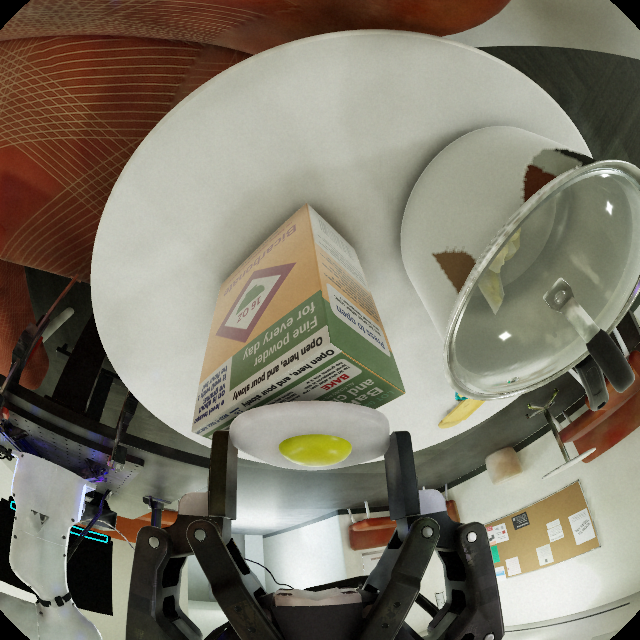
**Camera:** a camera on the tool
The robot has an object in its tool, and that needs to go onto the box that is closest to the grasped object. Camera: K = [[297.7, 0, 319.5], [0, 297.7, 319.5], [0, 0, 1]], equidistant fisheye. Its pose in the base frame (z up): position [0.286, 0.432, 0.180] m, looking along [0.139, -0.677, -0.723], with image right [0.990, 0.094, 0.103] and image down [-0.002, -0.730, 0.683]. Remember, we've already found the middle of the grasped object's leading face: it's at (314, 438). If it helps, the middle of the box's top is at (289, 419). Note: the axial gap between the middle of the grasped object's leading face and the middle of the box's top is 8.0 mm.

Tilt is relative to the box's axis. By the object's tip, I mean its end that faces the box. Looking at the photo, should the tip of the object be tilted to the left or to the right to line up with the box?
To the left.
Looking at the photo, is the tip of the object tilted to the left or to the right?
To the right.
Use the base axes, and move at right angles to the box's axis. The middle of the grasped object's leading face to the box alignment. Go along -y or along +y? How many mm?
+y, 4 mm
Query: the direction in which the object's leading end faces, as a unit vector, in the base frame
[0.07, 0.00, -1.00]
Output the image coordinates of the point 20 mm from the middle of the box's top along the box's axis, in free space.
(291, 462)
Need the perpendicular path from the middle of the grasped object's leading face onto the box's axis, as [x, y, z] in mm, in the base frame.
[-10.6, 3.9, 0.0]
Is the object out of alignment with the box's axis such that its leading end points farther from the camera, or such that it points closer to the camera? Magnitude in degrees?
0°
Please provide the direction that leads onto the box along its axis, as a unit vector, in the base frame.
[0.00, 0.00, -1.00]
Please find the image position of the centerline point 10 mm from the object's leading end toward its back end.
(315, 459)
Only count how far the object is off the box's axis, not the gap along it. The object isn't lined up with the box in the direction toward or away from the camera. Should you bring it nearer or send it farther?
Nearer
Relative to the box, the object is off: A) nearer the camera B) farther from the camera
B
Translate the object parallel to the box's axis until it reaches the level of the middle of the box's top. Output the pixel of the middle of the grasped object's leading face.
(312, 422)
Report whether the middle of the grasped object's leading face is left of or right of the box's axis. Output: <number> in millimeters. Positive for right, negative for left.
+10
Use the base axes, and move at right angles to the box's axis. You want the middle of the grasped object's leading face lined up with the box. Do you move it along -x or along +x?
-x
